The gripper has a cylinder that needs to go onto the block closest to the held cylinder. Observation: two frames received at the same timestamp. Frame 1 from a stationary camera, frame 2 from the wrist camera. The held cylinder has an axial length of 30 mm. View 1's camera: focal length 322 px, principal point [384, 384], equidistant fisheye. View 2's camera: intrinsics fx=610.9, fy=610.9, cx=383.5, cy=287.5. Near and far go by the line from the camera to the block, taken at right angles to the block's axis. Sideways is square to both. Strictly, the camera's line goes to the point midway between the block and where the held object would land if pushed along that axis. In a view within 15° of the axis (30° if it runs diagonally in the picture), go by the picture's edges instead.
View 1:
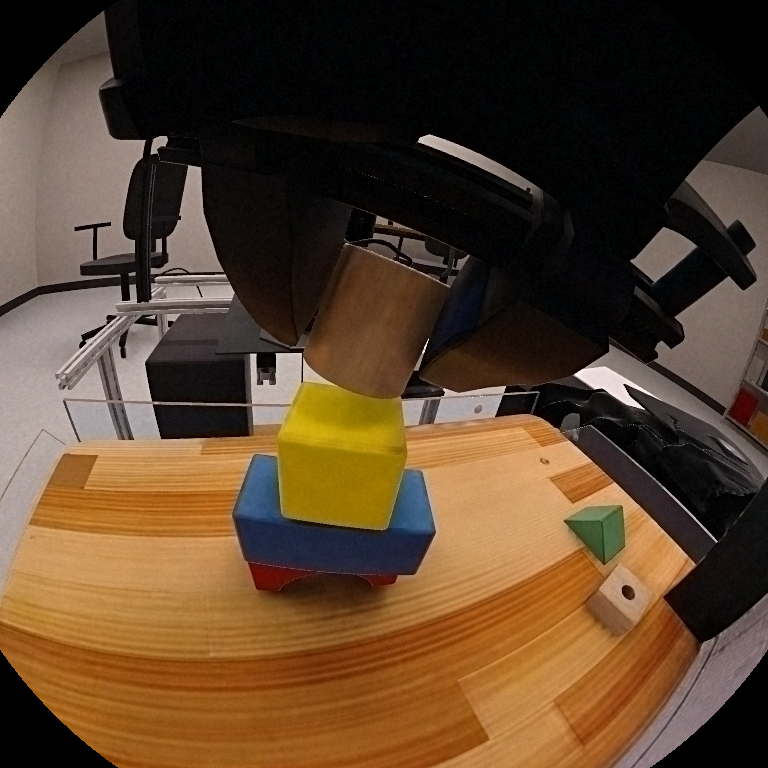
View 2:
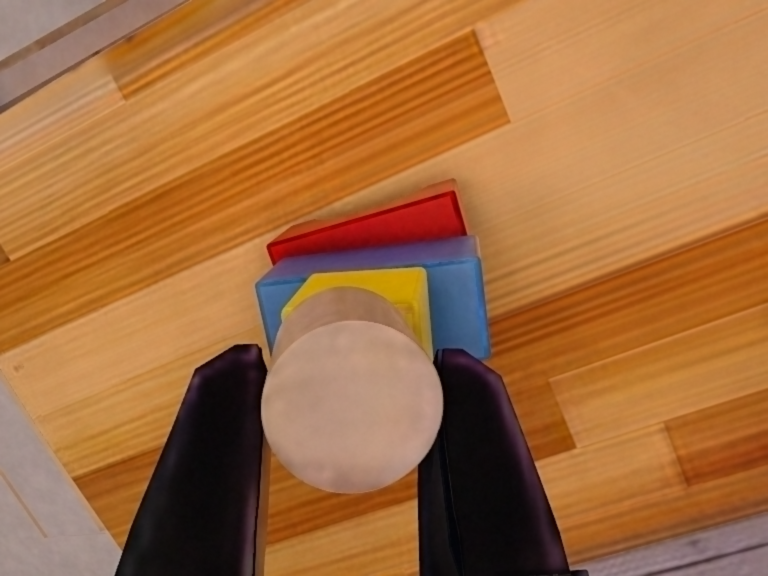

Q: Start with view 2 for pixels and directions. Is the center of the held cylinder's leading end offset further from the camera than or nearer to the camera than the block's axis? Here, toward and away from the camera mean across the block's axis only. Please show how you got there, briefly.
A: View 2: leading end at [344, 354], block at [354, 369]
View 1: leading end at [353, 371], block at [347, 411]
Let g be the gap along the axis, d the offset away from view 2's camera, and s the offset to the right in view 2
s ≈ -3.1 mm
In view 2 it looks -2.1 mm out along the axis: 0.45 g + 0.89 d + 0.02 s = -2.1
In view 1 it looks 10.6 mm out along the axis: 0.84 g - 0.47 d - 0.26 s = 10.6
Solving: g = 8.1 mm, d = -6.4 mm
Final answer: nearer
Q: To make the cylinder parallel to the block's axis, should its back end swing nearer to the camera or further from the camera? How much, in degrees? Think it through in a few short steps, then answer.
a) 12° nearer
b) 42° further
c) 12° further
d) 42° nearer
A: Leading end at [344, 354]
20 mm back along its center line: [350, 388]
If it were straight, that would be at [323, 401]
The difference has a component of 20.7 px nearer to the camera
At about 5.22 px/mm, that's 20.7 / 5.22 = 4.0 mm
Its back end leans asin(4.0 / 20) = 12° that way, so its leading end points further from the camera
Final answer: c
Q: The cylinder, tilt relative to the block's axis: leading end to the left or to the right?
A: left
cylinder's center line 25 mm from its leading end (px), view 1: [391, 282]
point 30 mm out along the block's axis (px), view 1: [363, 294]
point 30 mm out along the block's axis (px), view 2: [325, 444]
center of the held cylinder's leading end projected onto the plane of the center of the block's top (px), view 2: [351, 339]
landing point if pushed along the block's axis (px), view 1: [350, 397]
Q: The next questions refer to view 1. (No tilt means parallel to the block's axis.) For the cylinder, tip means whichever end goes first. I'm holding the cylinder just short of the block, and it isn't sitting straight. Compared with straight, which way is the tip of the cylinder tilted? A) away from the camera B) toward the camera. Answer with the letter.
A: B
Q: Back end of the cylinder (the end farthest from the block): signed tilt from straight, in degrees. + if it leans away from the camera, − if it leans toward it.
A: 6°
